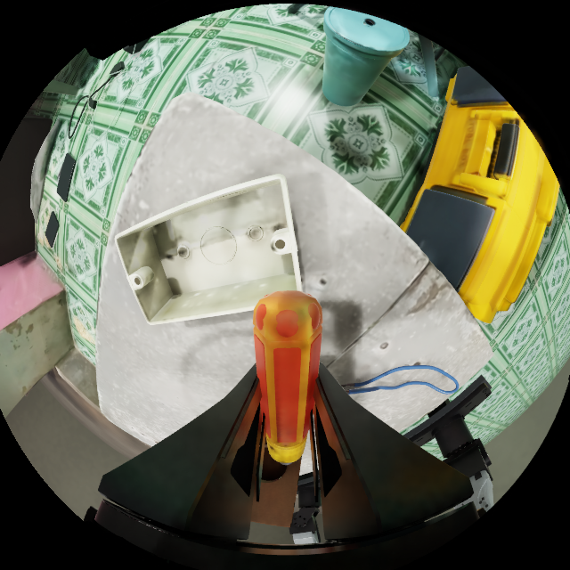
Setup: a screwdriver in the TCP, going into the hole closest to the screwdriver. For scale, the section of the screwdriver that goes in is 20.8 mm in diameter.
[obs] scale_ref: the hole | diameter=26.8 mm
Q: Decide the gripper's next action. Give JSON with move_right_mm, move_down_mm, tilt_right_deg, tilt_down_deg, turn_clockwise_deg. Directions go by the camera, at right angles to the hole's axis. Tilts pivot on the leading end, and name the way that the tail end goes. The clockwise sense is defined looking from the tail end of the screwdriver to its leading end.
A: {"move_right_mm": -12.8, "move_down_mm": 3.6, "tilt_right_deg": -1, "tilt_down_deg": 25, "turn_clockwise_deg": 0}
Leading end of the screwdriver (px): [286, 458]
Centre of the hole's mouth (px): [265, 463]
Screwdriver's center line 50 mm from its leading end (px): [286, 412]
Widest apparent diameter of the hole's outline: 43 px
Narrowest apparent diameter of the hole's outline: 38 px
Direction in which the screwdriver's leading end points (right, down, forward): [0.00, 0.96, 0.29]
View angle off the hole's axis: 5°
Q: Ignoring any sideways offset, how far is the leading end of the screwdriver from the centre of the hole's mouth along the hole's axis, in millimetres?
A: Hard to tell from nearly end-on: probably 0 to 16 mm. A look from the side would settle it.
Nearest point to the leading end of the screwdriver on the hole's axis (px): [265, 463]
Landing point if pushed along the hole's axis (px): [286, 458]
